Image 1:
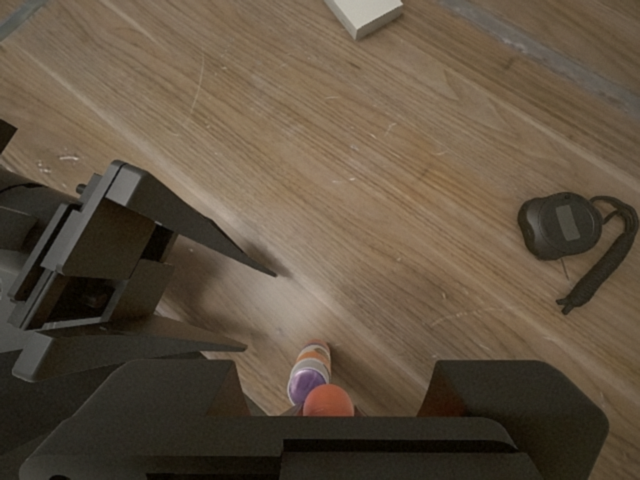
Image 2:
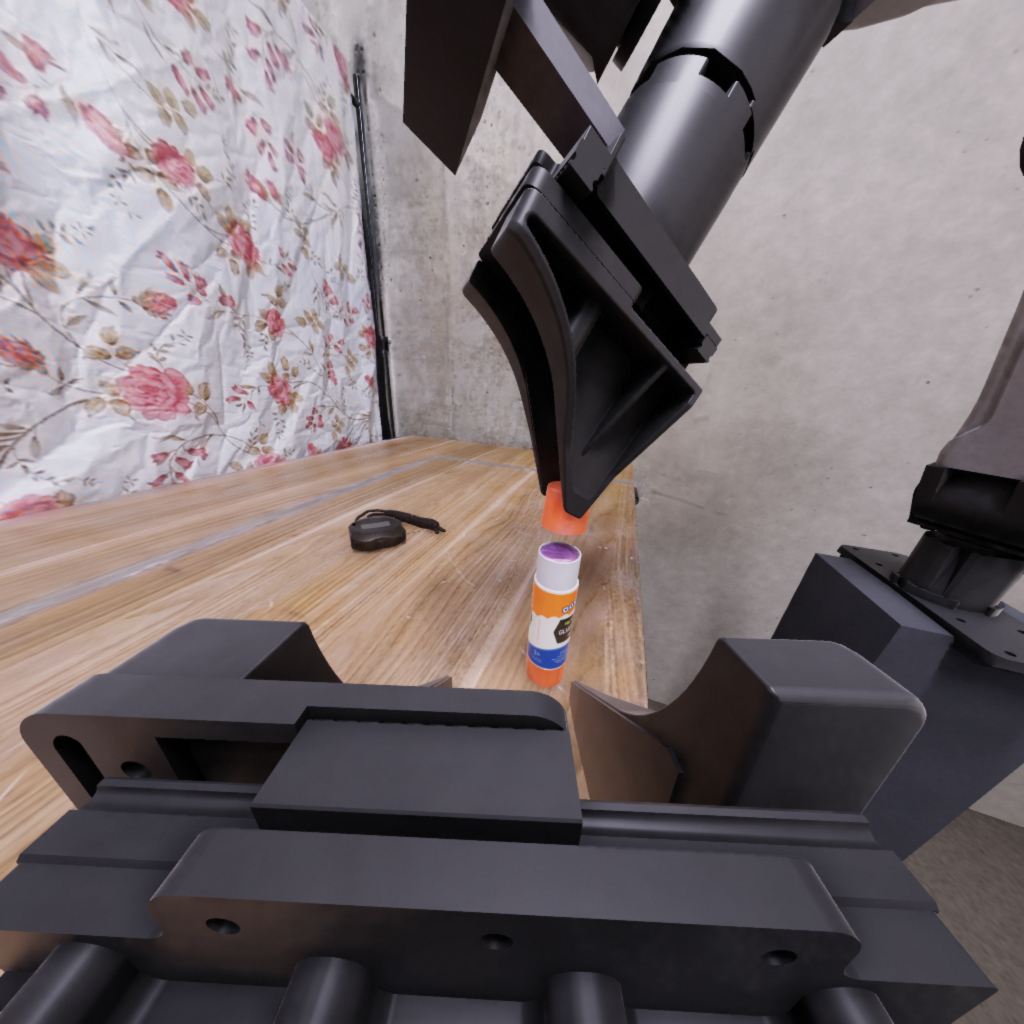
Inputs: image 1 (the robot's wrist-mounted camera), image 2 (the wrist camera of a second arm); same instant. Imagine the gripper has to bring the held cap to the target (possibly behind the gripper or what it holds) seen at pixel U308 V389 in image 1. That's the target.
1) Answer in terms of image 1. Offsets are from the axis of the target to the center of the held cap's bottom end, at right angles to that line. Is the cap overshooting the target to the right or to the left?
right
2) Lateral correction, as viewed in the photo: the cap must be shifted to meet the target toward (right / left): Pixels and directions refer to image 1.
Left
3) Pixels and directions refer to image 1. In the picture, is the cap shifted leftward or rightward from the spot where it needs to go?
It's shifted rightward.
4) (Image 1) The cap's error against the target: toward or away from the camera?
Away
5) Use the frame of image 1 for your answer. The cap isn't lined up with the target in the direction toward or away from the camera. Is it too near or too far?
Too far
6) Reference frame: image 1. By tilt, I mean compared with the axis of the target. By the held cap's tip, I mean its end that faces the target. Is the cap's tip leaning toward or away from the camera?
It's leaning toward the camera.
